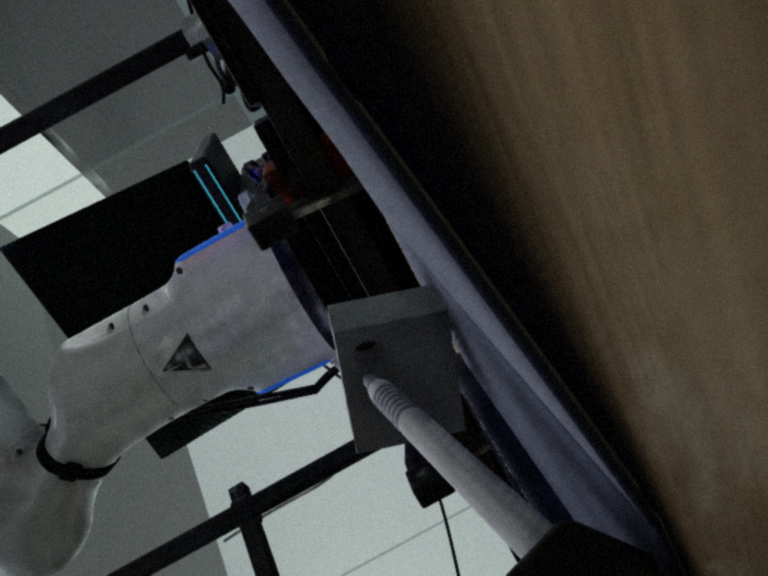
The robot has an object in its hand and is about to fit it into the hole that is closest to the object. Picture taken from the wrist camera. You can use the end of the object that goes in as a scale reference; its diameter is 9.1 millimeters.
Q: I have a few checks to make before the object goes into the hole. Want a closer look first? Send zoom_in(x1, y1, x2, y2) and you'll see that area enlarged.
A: zoom_in(310, 310, 430, 430)
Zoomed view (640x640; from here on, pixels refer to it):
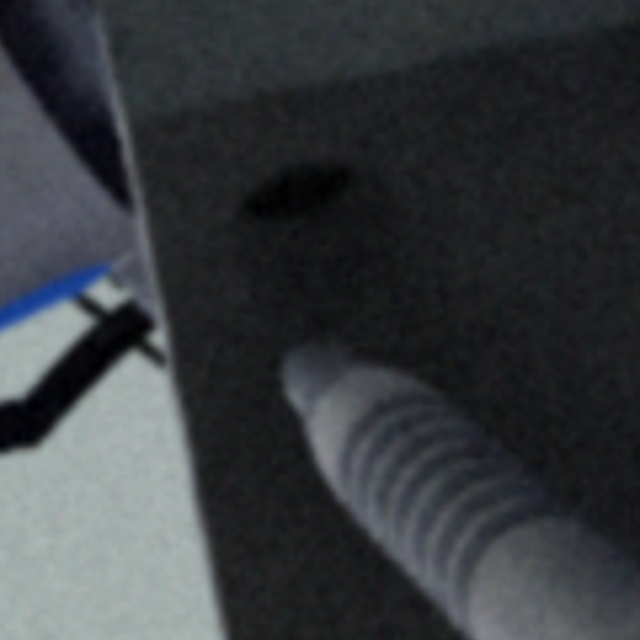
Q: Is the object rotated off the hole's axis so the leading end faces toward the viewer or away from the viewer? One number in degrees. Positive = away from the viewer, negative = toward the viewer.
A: 4
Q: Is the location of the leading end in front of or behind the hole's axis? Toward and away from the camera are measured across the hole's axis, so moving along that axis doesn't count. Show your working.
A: Leading end at (309, 369), hole at (323, 258)
Gap along the axis ≈ 7.6 mm
Pushed straight in, it lands at (296, 327)
Its miss has a component of 57.0 px away from the viewer
Scale that way ≈ 13.67 px/mm
Offset = 57.0 / 13.67 = 4.2 mm
Answer: behind
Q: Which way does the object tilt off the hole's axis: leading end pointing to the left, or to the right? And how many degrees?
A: left, 10°
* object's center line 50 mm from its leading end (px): (540, 593)
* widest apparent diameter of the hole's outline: 202 px
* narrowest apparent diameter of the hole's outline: 187 px
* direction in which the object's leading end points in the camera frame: [-0.27, -0.12, 0.95]
